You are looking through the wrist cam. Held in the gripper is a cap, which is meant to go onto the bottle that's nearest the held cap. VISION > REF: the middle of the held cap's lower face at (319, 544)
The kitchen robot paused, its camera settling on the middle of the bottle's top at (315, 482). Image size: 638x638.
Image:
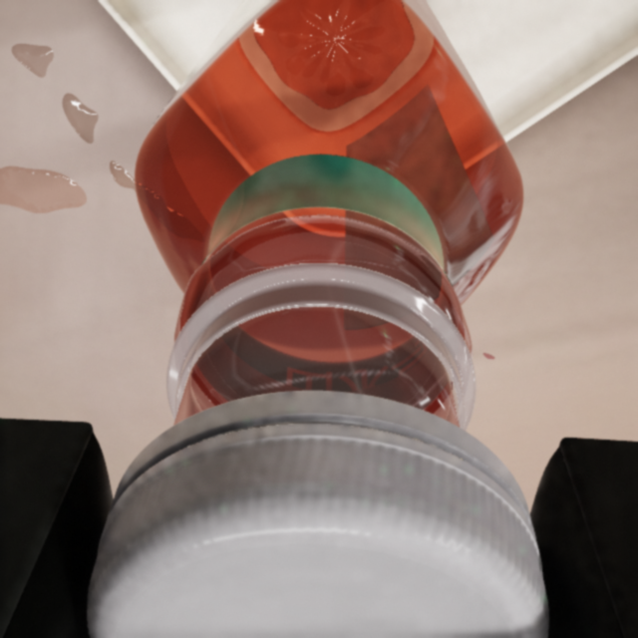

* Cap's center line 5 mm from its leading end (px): (317, 590)
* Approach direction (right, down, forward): [0.03, -0.56, 0.83]
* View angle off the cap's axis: 53°
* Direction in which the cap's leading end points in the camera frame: [0.03, -0.58, 0.82]
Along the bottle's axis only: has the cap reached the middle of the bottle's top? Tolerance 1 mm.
No
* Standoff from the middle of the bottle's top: 12.8 mm
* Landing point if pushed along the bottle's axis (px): (323, 450)
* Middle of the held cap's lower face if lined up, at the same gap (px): (310, 576)
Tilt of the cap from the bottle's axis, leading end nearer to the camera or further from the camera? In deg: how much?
1° nearer
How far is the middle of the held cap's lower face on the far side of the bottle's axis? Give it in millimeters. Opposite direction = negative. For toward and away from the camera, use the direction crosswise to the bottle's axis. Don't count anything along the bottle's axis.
-5.2
